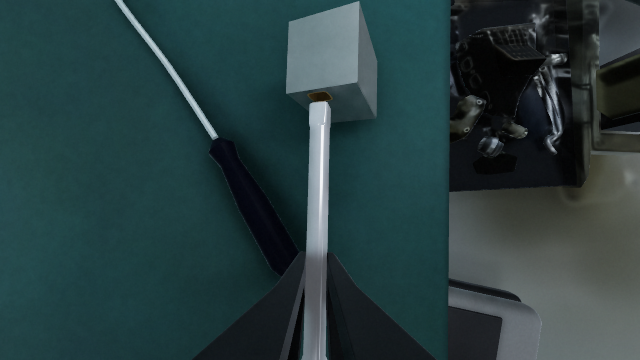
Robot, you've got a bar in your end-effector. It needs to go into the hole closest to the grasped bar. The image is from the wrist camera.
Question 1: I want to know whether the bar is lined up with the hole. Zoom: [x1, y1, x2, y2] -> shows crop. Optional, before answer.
[260, 50, 390, 180]
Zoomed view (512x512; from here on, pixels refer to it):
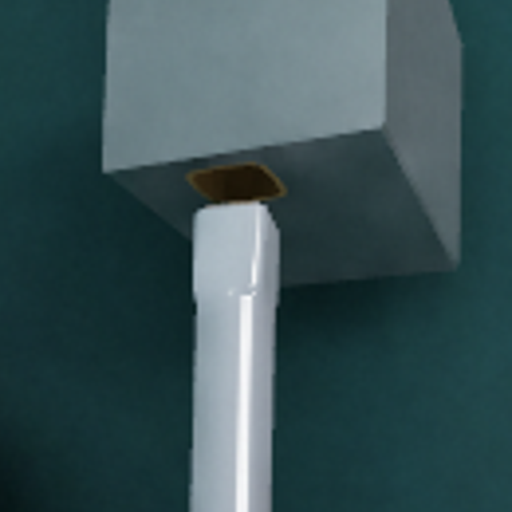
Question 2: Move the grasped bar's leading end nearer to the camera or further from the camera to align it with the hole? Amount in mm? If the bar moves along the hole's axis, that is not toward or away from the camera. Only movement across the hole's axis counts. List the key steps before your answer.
Leading end at [237, 215], hole at [236, 184]
Gap along the axis ≈ 7.6 mm
Pushed straight in, it lands at [239, 158]
Its miss has a component of 26.1 px nearer to the camera
Scale that way ≈ 3.2 px/mm
Offset = 26.1 / 3.2 = 8.2 mm
Final answer: further, 8.2 mm
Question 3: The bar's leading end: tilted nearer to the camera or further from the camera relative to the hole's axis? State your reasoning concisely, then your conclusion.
If it were straight, the bar would be seen about 68° from end-on
It's seen about 64° from end-on
Its rear end leans 68 - 64 = 4° nearer to the camera, so its leading end points further from the camera
Final answer: further
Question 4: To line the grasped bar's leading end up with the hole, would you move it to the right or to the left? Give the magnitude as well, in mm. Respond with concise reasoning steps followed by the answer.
Leading end at [237, 215], hole at [236, 184]
Gap along the axis ≈ 7.6 mm
Pushed straight in, it lands at [239, 158]
Its miss has a component of 1.8 px to the right
Scale that way ≈ 7.38 px/mm
Offset = 1.8 / 7.38 = 0.2 mm
Final answer: left, 0.2 mm
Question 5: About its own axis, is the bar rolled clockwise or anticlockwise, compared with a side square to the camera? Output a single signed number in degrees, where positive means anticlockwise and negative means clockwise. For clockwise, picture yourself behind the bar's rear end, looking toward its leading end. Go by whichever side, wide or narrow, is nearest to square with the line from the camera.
16
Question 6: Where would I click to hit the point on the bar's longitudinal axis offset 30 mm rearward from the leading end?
[232, 441]
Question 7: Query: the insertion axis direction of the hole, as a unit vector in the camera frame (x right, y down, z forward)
[0.03, -1.00, 0.06]
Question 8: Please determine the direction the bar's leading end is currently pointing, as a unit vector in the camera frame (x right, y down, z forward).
[0.02, -0.99, 0.13]
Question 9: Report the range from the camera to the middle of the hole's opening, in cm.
13.6 cm
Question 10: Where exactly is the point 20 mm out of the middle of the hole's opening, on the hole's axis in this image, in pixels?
[232, 325]
